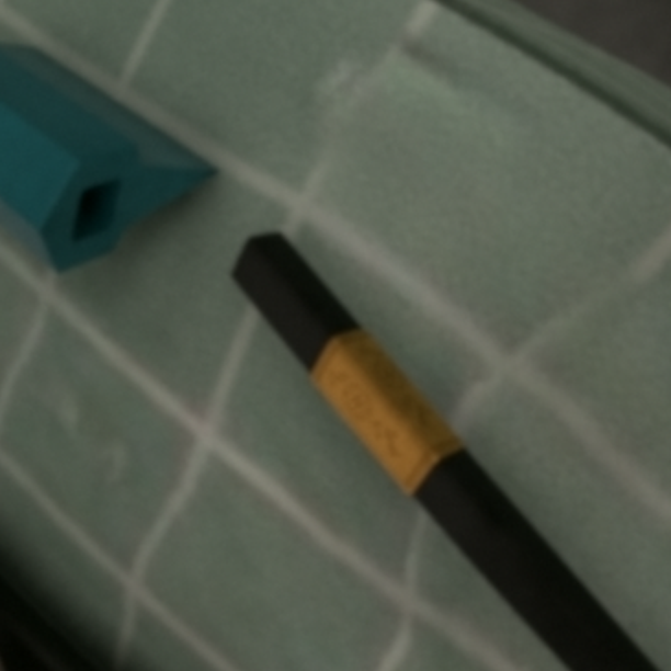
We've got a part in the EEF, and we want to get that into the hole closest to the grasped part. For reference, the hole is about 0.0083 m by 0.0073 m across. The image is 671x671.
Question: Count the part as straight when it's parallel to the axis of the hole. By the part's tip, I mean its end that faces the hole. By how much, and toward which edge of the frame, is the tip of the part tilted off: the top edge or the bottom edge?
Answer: 11° toward the top edge
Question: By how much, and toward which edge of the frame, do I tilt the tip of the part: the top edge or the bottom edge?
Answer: 11° toward the bottom edge
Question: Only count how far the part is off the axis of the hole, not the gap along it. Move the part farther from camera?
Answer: Yes
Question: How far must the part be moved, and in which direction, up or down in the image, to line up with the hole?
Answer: 7.3 mm down
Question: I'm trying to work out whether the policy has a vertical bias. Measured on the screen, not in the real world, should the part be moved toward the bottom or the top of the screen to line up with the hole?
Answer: Bottom
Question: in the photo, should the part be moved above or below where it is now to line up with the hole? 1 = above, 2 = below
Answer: 2
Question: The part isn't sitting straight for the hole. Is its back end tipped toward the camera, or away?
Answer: Toward
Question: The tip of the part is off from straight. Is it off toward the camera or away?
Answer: away
